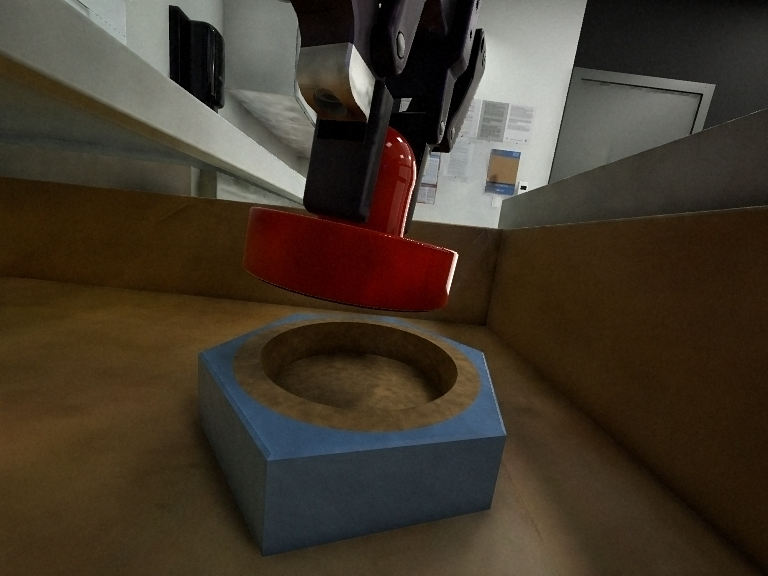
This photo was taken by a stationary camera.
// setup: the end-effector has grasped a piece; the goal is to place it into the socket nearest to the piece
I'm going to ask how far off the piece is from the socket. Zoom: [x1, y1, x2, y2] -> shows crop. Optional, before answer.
[90, 130, 530, 570]
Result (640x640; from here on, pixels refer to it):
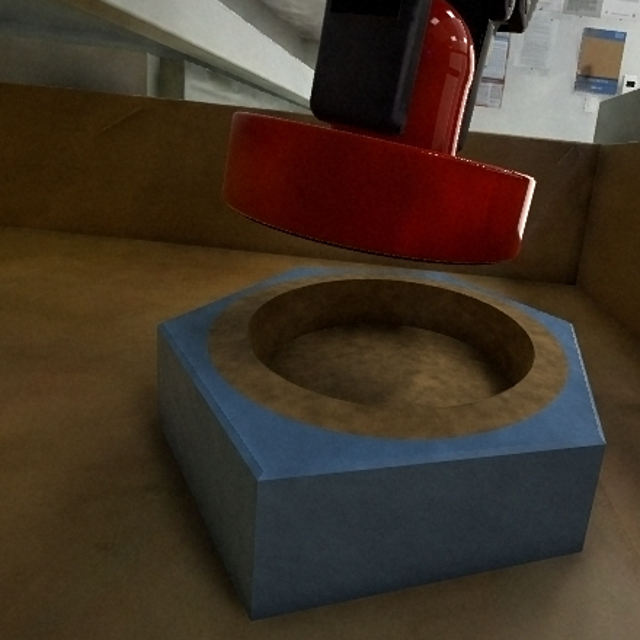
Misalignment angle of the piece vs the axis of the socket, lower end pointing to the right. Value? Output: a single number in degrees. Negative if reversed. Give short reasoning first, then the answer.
Lower end at (378, 222)
20 mm back along its center line: (392, 147)
If it were straight, that would be at (385, 145)
The difference has a component of 7.3 px to the right
At about 3.92 px/mm, that's 7.3 / 3.92 = 1.9 mm
Its tail end leans asin(1.9 / 20) = 5° that way, so its lower end points to the left
=> -5
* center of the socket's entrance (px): (396, 322)
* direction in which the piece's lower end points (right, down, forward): [-0.21, 0.96, 0.16]
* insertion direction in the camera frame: [-0.12, 0.98, 0.17]
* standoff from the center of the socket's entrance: 27.5 mm
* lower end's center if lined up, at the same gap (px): (406, 225)
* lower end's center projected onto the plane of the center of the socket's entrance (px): (368, 319)
